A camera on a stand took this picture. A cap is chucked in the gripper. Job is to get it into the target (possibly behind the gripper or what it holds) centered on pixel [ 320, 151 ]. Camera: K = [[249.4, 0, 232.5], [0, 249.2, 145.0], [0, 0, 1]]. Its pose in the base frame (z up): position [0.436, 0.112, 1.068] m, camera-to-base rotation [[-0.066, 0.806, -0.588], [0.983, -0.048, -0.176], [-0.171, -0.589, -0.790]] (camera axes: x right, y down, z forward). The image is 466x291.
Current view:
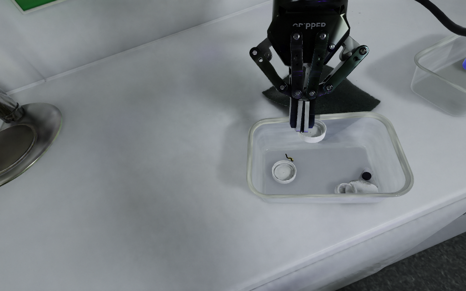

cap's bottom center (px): (311, 133)
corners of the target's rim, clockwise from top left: (250, 120), (384, 112), (417, 193), (248, 195)
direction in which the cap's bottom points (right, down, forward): [0.15, 0.65, 0.75]
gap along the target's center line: 6.5 mm
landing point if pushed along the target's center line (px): (310, 136)
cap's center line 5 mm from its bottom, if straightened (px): (311, 130)

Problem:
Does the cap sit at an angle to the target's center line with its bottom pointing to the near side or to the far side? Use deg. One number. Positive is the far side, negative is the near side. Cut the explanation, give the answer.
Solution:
-4

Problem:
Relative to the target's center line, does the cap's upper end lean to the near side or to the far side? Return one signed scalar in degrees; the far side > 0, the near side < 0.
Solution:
4

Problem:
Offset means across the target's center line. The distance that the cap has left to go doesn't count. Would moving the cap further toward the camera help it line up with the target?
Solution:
Yes

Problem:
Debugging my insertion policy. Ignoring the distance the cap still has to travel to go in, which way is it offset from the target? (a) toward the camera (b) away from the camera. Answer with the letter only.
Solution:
b

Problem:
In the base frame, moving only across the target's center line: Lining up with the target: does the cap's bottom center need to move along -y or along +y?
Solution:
+y

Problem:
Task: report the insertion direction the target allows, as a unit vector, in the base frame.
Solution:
[0.00, 0.00, -1.00]

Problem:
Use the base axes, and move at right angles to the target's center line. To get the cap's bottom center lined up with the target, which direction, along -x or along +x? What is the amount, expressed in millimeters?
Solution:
22.3 mm +x

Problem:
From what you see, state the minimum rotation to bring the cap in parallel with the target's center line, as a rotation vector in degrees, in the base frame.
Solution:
[1, 4, 0]

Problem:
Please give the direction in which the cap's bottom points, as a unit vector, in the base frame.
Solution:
[0.08, -0.02, -1.00]

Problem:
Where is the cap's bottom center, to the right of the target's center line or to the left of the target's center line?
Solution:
left

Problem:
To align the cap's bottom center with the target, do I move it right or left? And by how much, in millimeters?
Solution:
13.6 mm right
